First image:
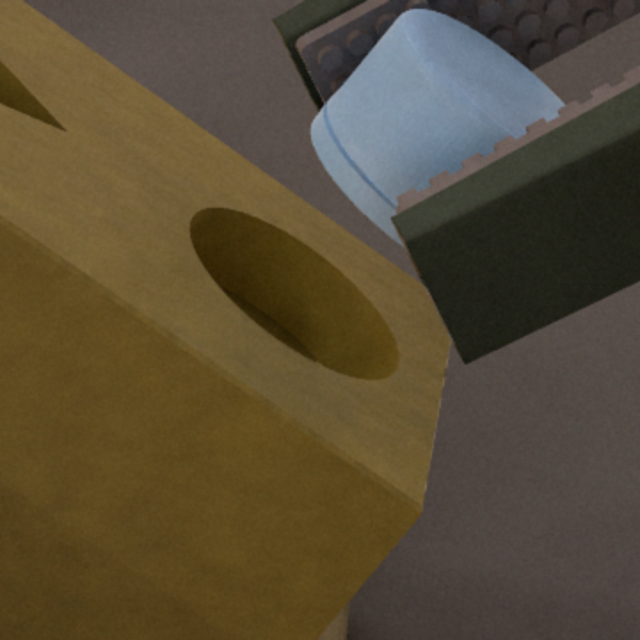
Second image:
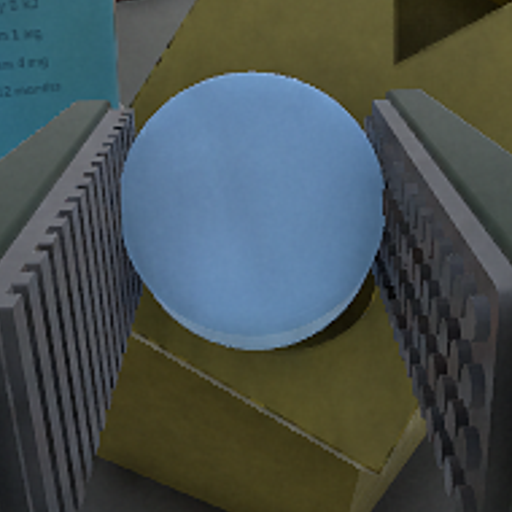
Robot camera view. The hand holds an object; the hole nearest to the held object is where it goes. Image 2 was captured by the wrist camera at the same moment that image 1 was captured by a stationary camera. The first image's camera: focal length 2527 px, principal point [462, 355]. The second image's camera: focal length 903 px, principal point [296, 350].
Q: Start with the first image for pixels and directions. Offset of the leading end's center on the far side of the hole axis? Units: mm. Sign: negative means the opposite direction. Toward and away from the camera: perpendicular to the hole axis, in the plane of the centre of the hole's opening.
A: -2
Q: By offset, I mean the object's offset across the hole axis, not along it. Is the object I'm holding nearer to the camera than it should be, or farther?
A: It's nearer than it should be.
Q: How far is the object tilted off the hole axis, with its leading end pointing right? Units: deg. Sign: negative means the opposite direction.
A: -1.4
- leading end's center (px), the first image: [411, 202]
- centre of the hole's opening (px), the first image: [296, 292]
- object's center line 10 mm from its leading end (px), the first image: [461, 142]
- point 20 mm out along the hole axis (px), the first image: [388, 173]
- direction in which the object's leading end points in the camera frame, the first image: [-0.61, 0.71, 0.34]
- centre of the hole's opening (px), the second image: [285, 248]
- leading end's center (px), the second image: [255, 233]
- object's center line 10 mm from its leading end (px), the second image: [253, 217]
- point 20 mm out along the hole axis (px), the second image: [289, 217]
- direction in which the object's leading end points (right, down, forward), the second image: [-0.03, 0.07, 1.00]
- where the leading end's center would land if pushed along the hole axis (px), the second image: [256, 261]
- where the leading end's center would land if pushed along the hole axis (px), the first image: [320, 319]
